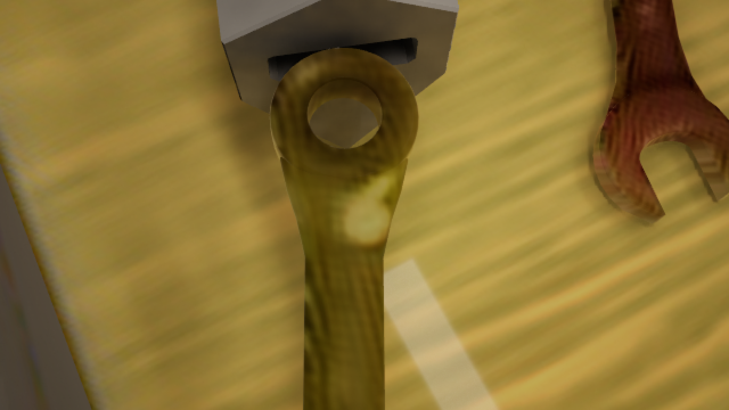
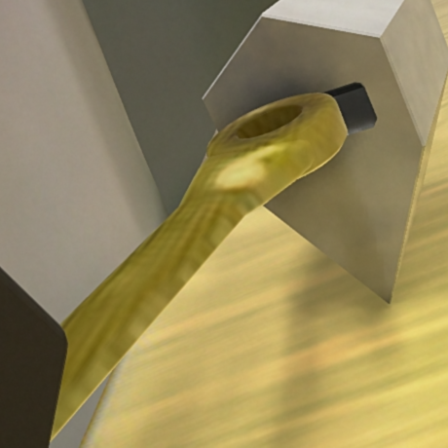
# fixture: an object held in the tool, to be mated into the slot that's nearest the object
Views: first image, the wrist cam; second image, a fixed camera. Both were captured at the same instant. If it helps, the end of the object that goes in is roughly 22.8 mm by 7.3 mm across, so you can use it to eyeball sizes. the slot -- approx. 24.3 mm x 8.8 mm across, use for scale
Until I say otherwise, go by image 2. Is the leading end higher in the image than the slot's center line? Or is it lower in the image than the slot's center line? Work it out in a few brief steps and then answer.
Leading end at x=304, y=111, slot at x=308, y=122
Gap along the axis ≈ 0.3 mm
Pushed straight in, it lands at x=304, y=111
Its miss has a component of 10.8 px up in the image
Scale that way ≈ 5.17 px/mm
Offset = 10.8 / 5.17 = 2.1 mm
=> Higher

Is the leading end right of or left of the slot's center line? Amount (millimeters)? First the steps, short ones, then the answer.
Leading end at x=304, y=111, slot at x=308, y=122
Gap along the axis ≈ 0.3 mm
Pushed straight in, it lands at x=304, y=111
Its miss has a component of 4.3 px left
Scale that way ≈ 5.44 px/mm
Offset = 4.3 / 5.44 = 0.8 mm
=> Left, 0.8 mm

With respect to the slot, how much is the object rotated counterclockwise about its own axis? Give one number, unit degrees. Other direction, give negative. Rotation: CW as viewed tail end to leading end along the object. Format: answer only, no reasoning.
-3

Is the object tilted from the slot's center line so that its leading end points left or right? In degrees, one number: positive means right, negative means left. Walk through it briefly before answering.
Leading end at x=304, y=111
50 mm back along its center line: x=142, y=285
If it were straight, that would be at x=185, y=271
The difference has a component of 48.0 px left
At about 7.88 px/mm, that's 48.0 / 7.88 = 6.1 mm
Its tail end leans asin(6.1 / 50) = 7° that way, so its leading end points right
=> 7
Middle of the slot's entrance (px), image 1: x=343, y=59
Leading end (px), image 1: x=343, y=55
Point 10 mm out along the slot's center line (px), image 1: x=352, y=116
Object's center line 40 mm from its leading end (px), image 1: x=345, y=304
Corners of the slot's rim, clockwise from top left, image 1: x=265, y=57, x=418, y=36, x=415, y=62, x=271, y=82
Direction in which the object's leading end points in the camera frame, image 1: [-0.01, -0.96, 0.29]
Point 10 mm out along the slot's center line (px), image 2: x=292, y=145
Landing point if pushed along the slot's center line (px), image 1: x=343, y=53

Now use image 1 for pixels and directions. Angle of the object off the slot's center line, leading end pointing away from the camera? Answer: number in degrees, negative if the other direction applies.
0
